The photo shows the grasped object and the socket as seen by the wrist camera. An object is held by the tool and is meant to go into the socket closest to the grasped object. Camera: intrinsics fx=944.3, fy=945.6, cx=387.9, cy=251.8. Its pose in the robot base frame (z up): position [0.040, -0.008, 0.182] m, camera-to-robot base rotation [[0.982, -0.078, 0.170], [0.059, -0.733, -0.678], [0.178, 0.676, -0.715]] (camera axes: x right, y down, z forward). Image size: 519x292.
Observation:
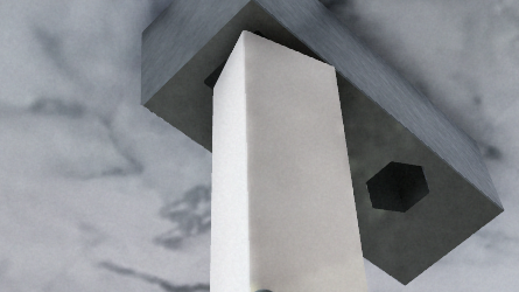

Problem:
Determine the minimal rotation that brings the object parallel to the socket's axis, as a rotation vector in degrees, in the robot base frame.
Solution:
[0, 3, 0]
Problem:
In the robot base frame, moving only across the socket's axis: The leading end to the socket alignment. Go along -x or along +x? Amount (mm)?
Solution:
-x, 1.4 mm
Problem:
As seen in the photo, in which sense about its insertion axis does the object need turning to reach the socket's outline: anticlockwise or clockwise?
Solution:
clockwise
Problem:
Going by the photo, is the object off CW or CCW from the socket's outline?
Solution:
It's off 19° CCW.
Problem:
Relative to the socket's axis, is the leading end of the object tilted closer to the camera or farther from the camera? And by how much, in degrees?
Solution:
0°
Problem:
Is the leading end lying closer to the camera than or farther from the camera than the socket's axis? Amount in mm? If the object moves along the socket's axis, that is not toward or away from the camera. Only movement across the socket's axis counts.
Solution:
closer, 3.7 mm
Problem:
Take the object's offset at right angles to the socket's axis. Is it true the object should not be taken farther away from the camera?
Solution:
No
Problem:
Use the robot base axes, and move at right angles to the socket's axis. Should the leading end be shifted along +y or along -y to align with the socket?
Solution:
-y
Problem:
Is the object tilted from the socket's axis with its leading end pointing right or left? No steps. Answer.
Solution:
right
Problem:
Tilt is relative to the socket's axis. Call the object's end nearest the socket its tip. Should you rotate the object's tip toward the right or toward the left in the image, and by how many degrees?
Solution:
Toward the left, 3°
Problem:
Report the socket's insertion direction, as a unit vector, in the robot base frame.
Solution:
[0.00, 0.00, -1.00]
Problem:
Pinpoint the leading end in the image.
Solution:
(274, 77)
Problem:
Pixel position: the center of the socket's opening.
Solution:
(267, 85)
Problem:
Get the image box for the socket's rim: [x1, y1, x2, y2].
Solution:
[202, 29, 330, 137]
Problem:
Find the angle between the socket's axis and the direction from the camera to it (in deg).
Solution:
33°
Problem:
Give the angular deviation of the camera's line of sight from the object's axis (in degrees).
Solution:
33°
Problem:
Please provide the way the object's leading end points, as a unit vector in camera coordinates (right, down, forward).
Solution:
[-0.12, -0.68, 0.72]
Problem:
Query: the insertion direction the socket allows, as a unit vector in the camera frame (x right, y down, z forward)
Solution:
[-0.18, -0.68, 0.72]
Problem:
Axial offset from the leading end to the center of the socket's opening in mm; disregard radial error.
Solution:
2.5 mm
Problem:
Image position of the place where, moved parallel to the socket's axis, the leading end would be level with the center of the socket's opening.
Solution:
(273, 71)
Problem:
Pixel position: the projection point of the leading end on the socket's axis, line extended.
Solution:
(268, 91)
